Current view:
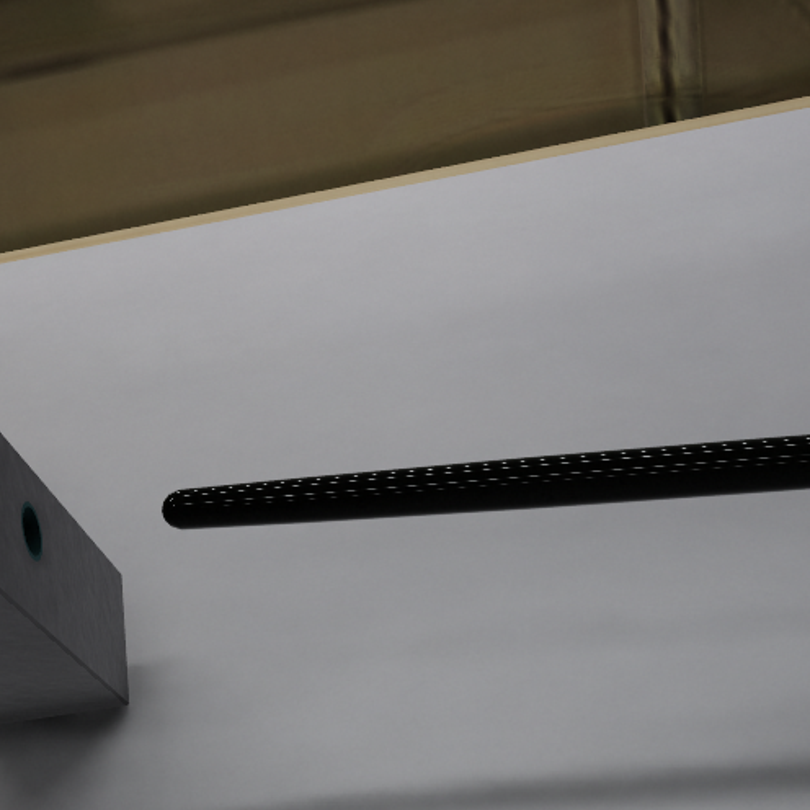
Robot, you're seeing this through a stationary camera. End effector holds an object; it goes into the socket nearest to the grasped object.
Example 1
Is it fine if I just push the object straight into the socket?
Not yet. Tilt the object's back end 5° up in the image and 5° farther from the camera, pivoting on its leading end. Then push it straight in.
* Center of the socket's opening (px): (32, 531)
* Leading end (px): (163, 511)
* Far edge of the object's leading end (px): (168, 510)
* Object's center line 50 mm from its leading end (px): (528, 482)
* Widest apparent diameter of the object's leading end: 35 px
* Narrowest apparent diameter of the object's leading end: 11 px
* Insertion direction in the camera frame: [-0.98, 0.15, 0.13]
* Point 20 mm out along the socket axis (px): (170, 508)
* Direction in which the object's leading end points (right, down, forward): [-0.98, 0.06, 0.21]
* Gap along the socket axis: 19 mm
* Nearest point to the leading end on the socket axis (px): (162, 510)
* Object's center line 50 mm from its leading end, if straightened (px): (525, 451)
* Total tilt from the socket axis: 7°
